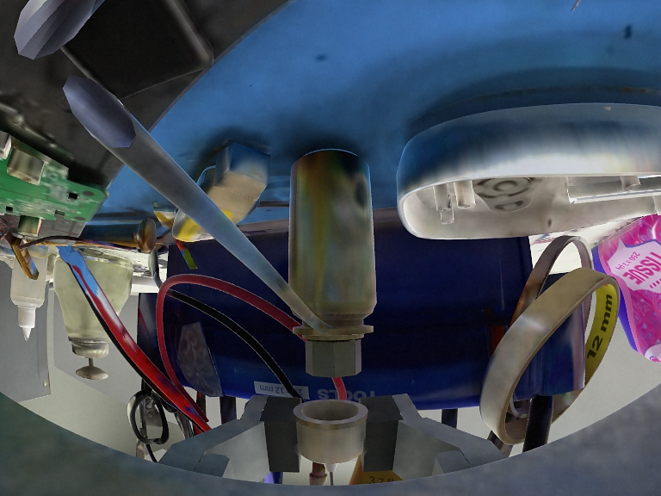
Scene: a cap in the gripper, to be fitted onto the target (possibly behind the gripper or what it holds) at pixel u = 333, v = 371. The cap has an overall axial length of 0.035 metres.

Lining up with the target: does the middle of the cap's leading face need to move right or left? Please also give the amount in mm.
1.0 mm right

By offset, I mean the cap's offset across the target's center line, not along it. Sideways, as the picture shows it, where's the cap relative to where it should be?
Too far left

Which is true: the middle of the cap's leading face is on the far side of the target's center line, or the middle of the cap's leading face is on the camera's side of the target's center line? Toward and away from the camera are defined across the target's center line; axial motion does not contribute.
far side

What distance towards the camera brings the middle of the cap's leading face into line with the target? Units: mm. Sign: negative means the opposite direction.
3.0

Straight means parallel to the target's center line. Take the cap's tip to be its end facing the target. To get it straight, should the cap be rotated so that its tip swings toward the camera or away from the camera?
Away from the camera

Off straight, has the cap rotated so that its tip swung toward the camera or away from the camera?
Toward the camera
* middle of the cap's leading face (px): (330, 410)
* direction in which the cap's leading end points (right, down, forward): [0.00, -0.98, 0.19]
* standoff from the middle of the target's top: 11.3 mm
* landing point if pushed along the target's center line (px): (329, 369)
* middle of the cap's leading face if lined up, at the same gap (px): (334, 413)
